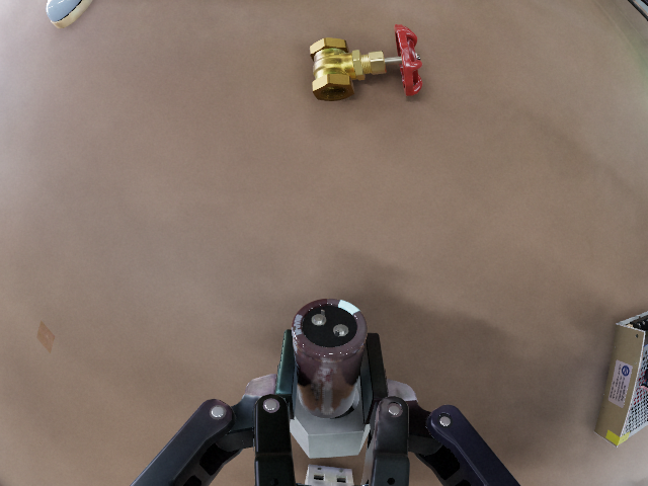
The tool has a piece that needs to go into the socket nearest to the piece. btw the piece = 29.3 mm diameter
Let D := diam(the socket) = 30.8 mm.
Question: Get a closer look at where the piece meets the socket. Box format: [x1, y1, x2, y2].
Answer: [240, 230, 470, 460]
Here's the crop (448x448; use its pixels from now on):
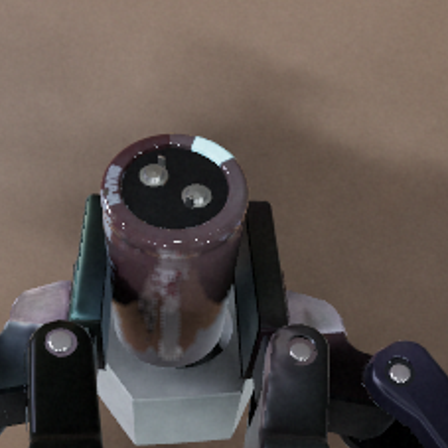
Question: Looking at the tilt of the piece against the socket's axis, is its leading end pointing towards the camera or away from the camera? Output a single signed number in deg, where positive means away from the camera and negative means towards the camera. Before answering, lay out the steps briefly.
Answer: If it were straight, the piece would be seen about 35° from end-on
It's seen about 26° from end-on
Its rear end leans 35 - 26 = 9° towards the camera, so its leading end points away from the camera
So: 9
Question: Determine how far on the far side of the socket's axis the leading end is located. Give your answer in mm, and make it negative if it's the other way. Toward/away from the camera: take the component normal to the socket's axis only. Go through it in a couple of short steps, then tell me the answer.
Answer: Leading end at [168, 320], socket at [179, 323]
Gap along the axis ≈ 9.7 mm
Pushed straight in, it lands at [168, 339]
Its miss has a component of 16.0 px towards the camera
Scale that way ≈ 2.8 px/mm
Offset = 16.0 / 2.8 = 5.7 mm
So: -5.7
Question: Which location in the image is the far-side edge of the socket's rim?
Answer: [180, 283]
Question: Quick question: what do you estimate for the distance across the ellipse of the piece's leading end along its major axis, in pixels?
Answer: 108 px
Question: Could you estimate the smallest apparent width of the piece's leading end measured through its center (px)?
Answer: 93 px
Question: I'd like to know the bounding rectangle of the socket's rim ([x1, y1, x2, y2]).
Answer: [125, 283, 232, 367]
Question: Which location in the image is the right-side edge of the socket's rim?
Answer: [232, 324]
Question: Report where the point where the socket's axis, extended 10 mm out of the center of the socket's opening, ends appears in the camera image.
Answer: [180, 304]
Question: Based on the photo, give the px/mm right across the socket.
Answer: 3.5
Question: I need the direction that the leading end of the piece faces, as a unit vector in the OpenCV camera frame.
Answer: [-0.01, 0.81, 0.59]
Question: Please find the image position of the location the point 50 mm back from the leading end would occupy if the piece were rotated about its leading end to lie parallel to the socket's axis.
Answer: [172, 189]
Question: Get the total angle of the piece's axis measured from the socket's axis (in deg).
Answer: 8°
